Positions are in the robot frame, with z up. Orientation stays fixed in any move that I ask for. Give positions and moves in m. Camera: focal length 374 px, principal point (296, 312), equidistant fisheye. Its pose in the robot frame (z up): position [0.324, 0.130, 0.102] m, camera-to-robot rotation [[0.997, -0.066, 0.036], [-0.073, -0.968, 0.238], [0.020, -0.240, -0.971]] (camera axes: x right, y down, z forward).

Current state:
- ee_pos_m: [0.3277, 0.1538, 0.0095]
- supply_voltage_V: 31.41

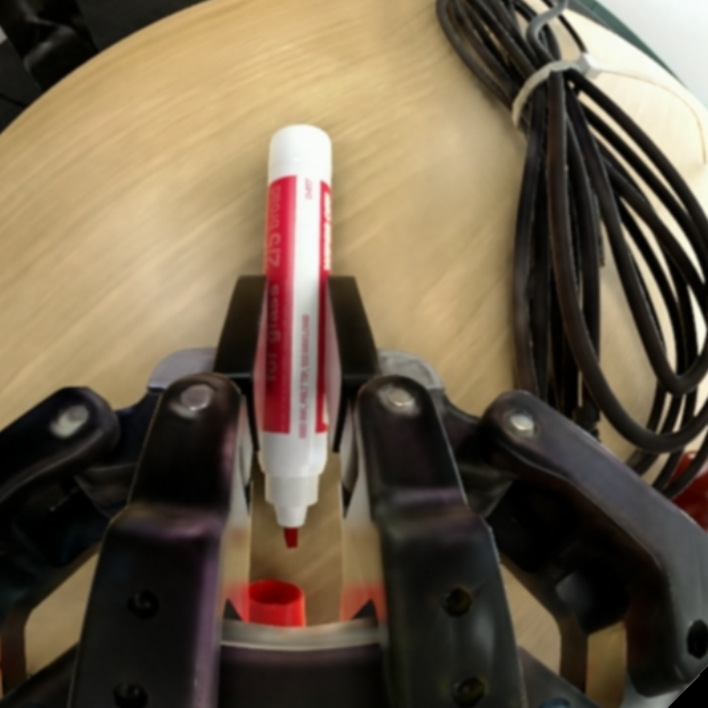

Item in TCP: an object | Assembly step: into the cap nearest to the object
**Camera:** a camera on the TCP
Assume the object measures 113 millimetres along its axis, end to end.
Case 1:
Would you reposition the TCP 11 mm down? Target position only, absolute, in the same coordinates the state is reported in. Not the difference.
[0.3277, 0.1538, -0.0015]
